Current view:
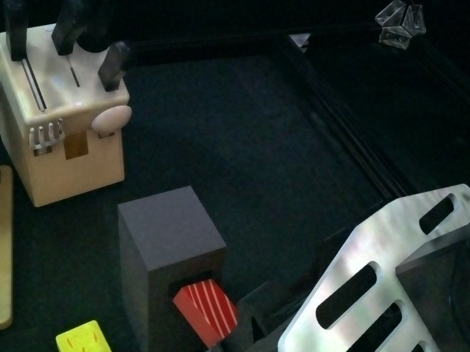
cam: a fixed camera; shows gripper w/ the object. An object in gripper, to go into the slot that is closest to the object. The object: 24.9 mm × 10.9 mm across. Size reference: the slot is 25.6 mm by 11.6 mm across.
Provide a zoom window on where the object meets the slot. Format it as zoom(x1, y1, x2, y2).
zoom(140, 232, 260, 352)
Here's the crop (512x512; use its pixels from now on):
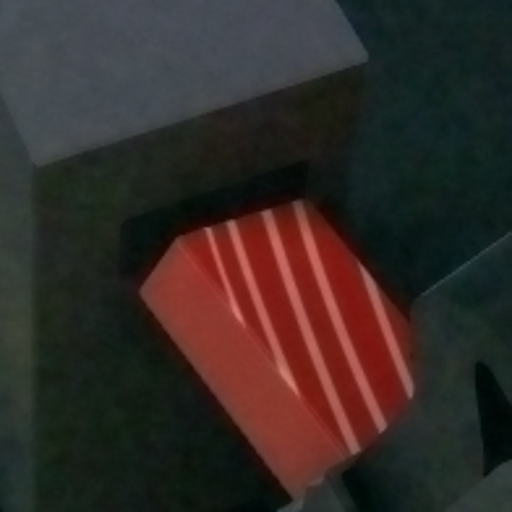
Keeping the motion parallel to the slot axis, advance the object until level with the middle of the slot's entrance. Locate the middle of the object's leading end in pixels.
[210, 218]
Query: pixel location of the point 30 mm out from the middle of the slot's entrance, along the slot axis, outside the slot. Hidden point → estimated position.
[315, 412]
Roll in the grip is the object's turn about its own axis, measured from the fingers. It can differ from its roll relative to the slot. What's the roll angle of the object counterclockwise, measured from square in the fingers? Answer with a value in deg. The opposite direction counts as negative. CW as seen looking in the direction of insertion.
-13
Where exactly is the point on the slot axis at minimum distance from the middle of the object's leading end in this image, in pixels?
[226, 240]
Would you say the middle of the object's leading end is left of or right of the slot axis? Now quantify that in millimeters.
Left, 0.5 mm
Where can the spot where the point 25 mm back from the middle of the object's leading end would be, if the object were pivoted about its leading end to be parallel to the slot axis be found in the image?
[307, 405]
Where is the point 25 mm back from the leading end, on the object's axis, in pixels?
[343, 397]
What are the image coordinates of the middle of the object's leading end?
[223, 241]
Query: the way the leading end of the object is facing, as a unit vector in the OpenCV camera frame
[-0.61, -0.66, 0.44]
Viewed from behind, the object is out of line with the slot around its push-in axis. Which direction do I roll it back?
Counterclockwise
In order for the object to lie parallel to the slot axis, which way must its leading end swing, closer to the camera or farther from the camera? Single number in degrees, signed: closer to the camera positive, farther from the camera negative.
-10
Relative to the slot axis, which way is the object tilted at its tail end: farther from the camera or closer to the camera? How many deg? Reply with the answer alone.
Farther, 10°
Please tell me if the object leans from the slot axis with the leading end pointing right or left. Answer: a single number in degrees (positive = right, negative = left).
-10
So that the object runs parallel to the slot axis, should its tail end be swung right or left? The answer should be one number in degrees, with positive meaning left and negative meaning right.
+10
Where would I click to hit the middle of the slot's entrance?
[214, 217]
